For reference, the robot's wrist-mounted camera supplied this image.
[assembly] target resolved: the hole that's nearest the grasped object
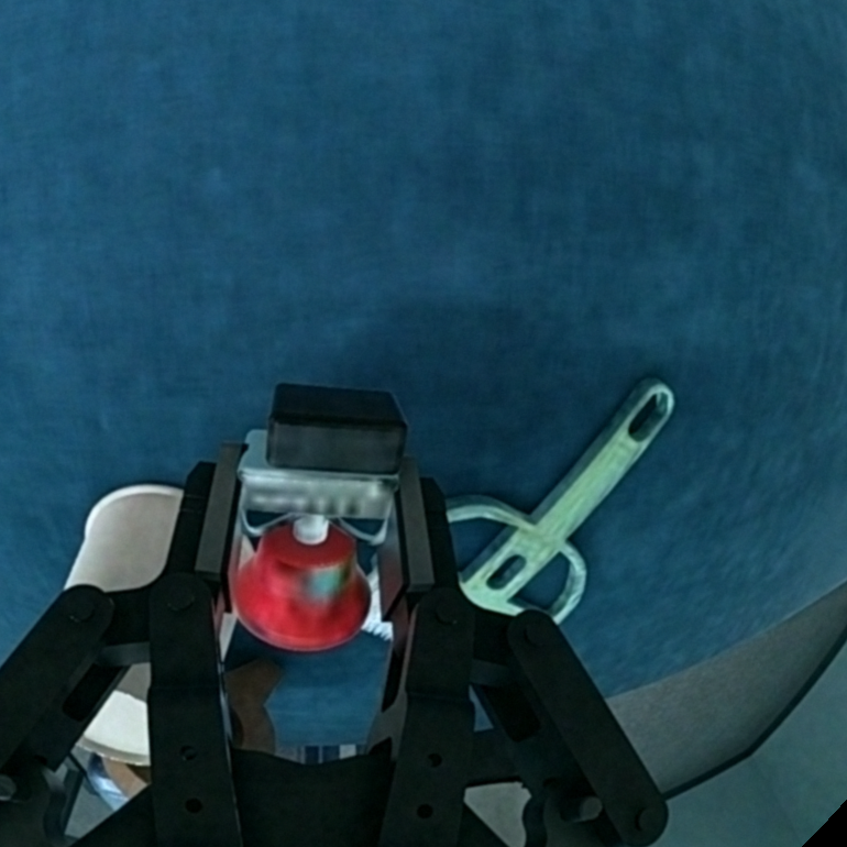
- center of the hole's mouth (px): (195, 727)
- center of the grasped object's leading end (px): (301, 603)
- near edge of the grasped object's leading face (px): (276, 649)
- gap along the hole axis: 94.0 mm
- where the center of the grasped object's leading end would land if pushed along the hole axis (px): (214, 733)
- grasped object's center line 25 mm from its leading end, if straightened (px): (336, 544)
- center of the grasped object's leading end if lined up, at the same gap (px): (274, 594)
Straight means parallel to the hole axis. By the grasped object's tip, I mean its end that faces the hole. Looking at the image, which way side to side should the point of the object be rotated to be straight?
Left
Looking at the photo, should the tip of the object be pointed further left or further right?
It should be pointed further left.
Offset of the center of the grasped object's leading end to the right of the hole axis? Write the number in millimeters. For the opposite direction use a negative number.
7.9
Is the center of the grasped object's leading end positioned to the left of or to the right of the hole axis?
right
